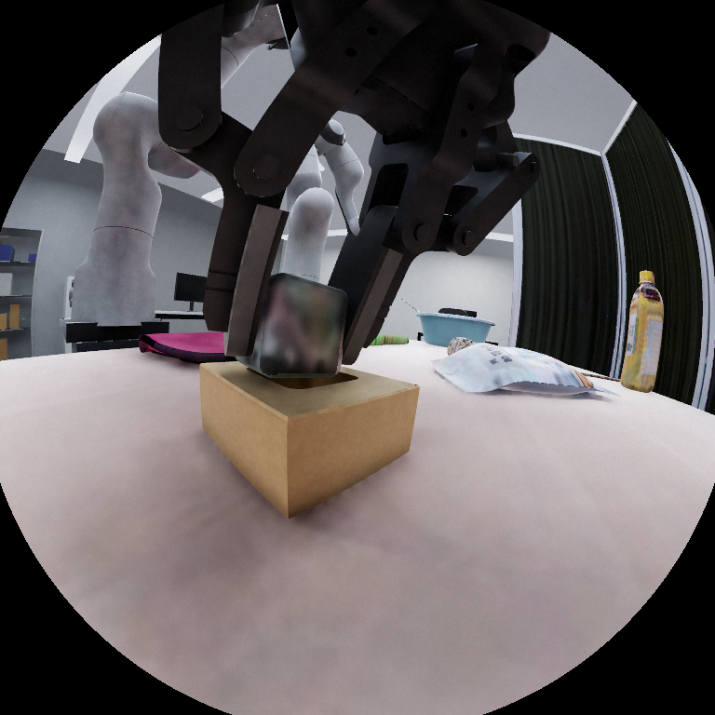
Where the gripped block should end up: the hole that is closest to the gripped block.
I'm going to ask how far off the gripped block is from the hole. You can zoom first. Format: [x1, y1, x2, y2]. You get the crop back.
[170, 210, 410, 450]
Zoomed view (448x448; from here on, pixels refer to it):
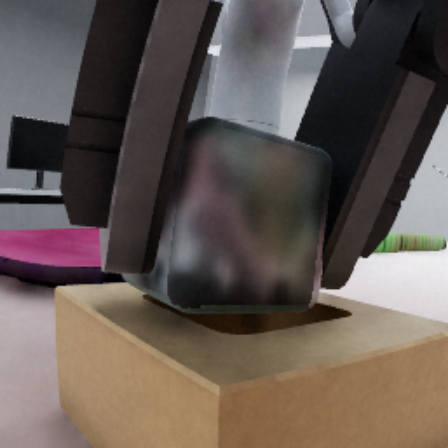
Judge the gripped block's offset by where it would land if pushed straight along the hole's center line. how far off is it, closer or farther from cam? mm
closer, 4 mm
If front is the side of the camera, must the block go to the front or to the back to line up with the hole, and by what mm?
To the back, 4 mm.
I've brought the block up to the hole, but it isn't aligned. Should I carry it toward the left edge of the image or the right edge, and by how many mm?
The right edge, 5 mm
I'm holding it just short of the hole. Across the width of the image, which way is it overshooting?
To the left.
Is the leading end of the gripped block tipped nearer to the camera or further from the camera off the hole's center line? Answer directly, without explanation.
nearer
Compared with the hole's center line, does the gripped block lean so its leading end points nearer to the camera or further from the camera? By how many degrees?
nearer, 3°
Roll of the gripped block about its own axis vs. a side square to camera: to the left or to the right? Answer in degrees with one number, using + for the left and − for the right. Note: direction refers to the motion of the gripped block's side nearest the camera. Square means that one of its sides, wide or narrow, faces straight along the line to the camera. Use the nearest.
-30
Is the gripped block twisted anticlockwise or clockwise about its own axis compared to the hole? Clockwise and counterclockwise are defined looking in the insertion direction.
clockwise
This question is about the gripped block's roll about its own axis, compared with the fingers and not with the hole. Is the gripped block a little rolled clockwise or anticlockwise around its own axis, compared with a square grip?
anticlockwise
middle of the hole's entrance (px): x=245, y=304
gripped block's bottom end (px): x=214, y=299
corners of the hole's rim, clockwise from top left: x=130, y=292, x=255, y=285, x=369, y=316, x=229, y=337
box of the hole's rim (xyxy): [130, 285, 369, 337]
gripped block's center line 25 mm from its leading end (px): x=236, y=140
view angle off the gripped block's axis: 81°
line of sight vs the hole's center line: 78°
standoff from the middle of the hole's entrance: 1 mm
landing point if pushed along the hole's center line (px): x=213, y=307
